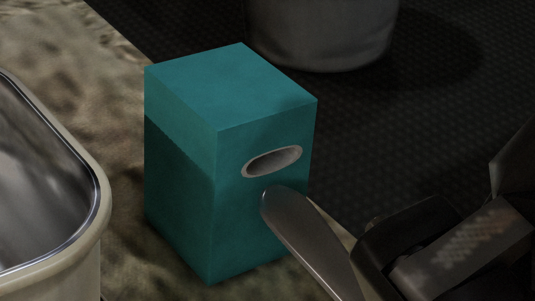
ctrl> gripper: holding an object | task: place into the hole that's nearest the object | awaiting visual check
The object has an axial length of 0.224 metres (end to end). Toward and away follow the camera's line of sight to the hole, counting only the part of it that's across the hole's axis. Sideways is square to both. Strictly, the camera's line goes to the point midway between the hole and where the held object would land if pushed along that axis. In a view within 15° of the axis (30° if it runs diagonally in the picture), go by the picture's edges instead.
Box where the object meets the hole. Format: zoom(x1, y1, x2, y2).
zoom(140, 51, 390, 301)
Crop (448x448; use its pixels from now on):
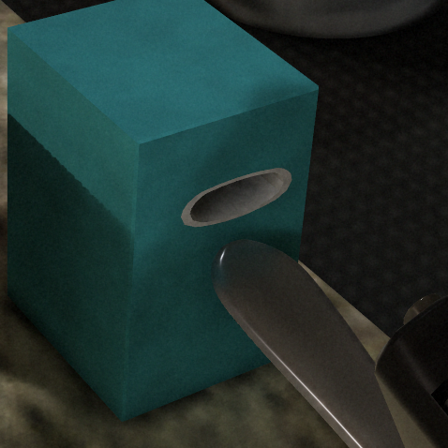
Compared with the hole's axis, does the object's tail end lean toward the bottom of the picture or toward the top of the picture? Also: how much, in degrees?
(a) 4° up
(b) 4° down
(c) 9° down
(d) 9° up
c
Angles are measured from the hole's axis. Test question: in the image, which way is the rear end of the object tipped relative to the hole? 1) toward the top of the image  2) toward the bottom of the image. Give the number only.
2
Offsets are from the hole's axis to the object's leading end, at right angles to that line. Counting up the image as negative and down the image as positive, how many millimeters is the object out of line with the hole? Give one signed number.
+7.6 mm
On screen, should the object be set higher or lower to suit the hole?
higher
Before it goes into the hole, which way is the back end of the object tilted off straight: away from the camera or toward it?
The back end is tilted 9° away from the camera.
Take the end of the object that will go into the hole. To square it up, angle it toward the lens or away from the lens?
Away from the lens
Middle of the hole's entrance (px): x=237, y=197
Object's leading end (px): x=229, y=244
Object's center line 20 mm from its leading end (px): x=288, y=319
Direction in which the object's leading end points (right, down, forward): [-0.53, -0.66, 0.54]
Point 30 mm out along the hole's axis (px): x=334, y=281
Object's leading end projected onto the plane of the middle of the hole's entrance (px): x=215, y=231
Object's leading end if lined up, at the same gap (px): x=252, y=210
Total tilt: 12°
